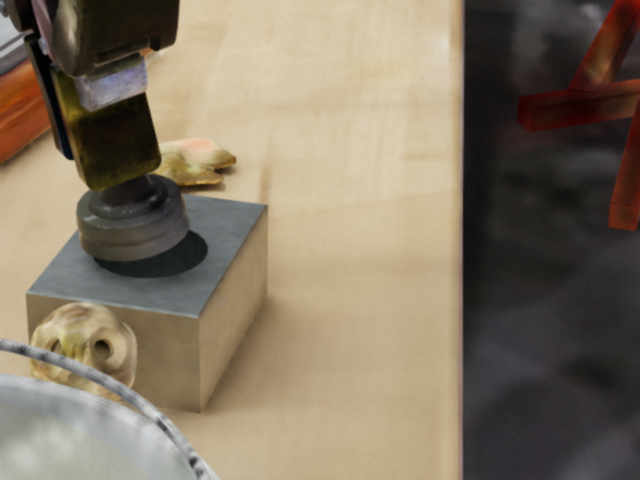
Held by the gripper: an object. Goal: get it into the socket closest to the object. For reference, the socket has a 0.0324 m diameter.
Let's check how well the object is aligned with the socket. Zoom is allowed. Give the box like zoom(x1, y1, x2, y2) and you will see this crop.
zoom(0, 80, 260, 340)
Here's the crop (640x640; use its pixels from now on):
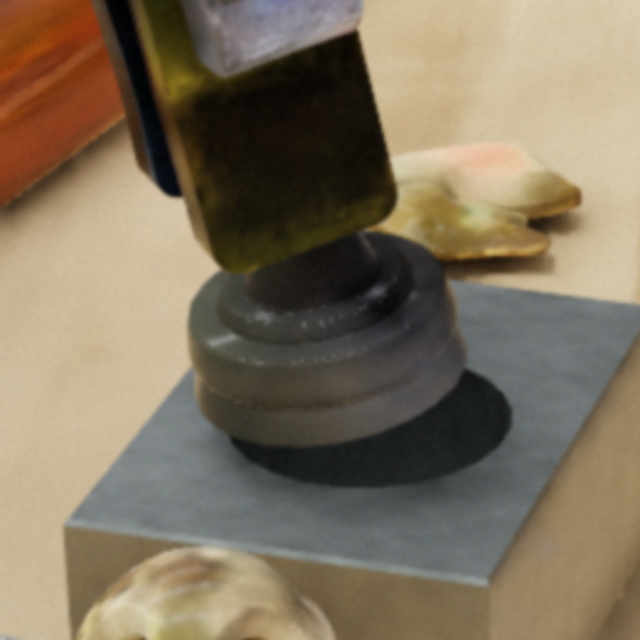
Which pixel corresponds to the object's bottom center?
(331, 371)
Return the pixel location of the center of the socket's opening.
(369, 418)
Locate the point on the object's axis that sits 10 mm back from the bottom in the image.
(316, 295)
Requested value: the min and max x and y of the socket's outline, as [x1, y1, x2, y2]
[225, 352, 512, 487]
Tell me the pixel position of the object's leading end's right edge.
(468, 350)
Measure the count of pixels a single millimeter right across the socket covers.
8.8
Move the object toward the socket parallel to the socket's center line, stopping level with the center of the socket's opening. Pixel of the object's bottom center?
(334, 429)
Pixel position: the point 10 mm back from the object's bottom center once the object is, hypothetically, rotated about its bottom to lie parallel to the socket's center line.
(329, 291)
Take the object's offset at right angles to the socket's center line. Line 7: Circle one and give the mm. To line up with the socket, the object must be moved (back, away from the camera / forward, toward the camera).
Back, away from the camera, 2.3 mm
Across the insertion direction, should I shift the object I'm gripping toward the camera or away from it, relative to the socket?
I should shift it away from the camera.
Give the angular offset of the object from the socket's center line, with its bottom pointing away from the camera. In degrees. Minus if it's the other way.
3.5
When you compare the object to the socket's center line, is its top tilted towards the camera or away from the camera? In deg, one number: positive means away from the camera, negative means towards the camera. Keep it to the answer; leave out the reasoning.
-3.5
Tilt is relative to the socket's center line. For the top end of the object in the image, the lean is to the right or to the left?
left
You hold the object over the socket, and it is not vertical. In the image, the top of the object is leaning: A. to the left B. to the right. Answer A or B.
A
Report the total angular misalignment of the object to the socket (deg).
8.8
